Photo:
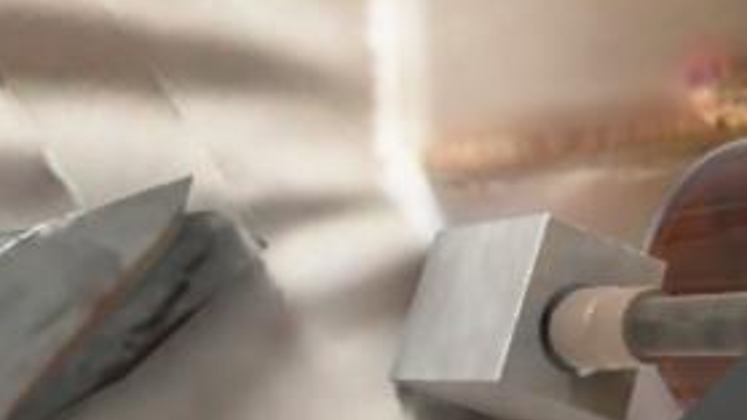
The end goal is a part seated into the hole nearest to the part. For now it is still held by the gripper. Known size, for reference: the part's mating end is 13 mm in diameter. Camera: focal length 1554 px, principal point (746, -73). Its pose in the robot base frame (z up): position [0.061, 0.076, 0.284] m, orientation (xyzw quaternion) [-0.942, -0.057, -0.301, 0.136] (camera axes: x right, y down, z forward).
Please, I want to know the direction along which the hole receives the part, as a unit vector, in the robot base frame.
[0.00, 0.00, -1.00]
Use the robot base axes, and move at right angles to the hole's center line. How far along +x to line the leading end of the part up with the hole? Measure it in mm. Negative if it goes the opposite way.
1.9
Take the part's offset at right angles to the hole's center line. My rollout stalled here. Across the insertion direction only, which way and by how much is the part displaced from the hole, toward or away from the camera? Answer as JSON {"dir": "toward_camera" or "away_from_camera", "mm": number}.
{"dir": "toward_camera", "mm": 1.9}
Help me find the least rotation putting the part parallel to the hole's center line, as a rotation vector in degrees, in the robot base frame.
[0, 0, 0]
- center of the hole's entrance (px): (579, 329)
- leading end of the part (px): (571, 329)
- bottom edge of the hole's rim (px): (579, 376)
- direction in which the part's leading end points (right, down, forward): [-0.58, 0.22, 0.78]
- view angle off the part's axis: 29 deg
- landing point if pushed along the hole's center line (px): (569, 329)
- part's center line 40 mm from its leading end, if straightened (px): (704, 323)
